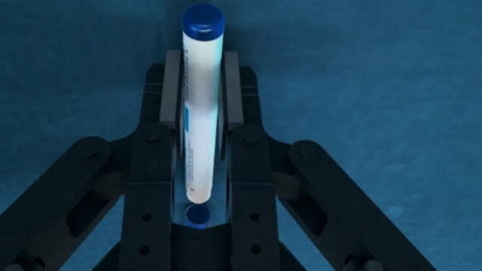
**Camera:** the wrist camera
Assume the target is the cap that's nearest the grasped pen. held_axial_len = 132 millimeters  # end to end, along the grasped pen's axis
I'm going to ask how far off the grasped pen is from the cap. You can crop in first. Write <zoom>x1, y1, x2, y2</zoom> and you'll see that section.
<zoom>160, 150, 260, 250</zoom>
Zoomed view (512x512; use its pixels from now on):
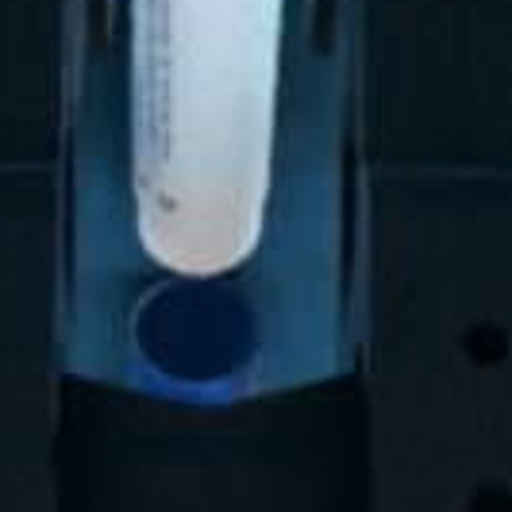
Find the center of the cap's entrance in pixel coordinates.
(195,329)
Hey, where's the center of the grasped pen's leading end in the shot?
(198,274)
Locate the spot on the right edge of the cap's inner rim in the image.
(256,330)
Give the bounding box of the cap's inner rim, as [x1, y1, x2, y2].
[135, 279, 255, 381]
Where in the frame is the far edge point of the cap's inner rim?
(197,278)
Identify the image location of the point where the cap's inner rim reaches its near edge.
(194,381)
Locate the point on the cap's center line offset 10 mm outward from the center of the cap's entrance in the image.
(197,279)
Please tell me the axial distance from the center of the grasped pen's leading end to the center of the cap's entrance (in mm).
7.5
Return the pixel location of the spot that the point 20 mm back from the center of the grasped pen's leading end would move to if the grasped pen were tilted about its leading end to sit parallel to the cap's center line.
(202,166)
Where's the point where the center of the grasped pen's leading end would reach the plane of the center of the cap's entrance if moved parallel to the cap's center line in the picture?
(197,311)
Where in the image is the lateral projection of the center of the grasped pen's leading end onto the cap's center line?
(196,292)
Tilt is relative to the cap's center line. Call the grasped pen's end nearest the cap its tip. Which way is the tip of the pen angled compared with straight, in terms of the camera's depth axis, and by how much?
Away from the camera, 6.0°
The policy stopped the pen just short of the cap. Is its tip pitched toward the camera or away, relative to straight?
Its tip is pitched away from the camera.
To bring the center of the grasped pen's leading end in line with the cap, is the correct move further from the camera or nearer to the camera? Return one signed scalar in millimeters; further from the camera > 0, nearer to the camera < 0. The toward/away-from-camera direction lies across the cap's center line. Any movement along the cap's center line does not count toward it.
-2.4
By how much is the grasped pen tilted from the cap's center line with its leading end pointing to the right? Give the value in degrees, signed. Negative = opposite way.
0.2
